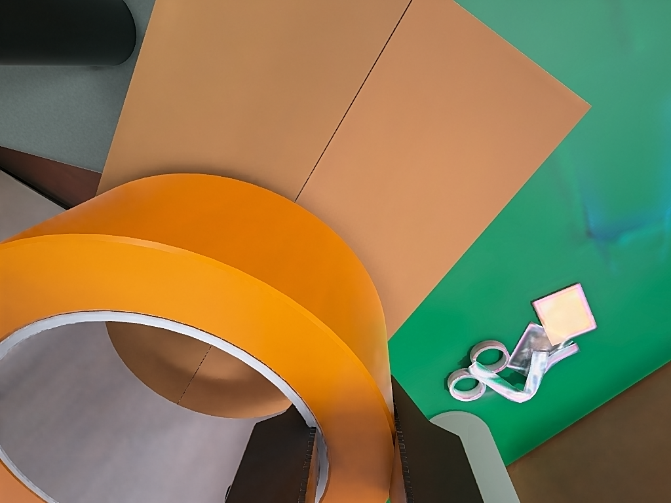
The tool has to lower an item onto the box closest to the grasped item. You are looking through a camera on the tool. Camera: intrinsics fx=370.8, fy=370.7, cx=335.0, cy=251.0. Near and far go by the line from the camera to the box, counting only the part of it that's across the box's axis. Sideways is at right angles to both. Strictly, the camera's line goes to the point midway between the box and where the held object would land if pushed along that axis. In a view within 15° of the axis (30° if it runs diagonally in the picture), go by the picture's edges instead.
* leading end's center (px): [218, 337]
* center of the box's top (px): [247, 283]
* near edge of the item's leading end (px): [289, 198]
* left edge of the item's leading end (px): [52, 262]
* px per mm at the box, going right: 2.6
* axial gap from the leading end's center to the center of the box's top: 24 mm
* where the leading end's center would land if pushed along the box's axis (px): [239, 297]
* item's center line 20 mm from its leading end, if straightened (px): [195, 383]
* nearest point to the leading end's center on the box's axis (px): [227, 322]
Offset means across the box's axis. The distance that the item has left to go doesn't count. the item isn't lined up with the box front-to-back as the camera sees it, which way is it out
back, away from the camera
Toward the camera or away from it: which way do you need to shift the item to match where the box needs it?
Toward
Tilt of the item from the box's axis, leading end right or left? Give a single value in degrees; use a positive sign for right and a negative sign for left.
1
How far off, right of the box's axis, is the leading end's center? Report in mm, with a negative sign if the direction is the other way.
0
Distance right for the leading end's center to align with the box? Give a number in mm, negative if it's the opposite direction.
0
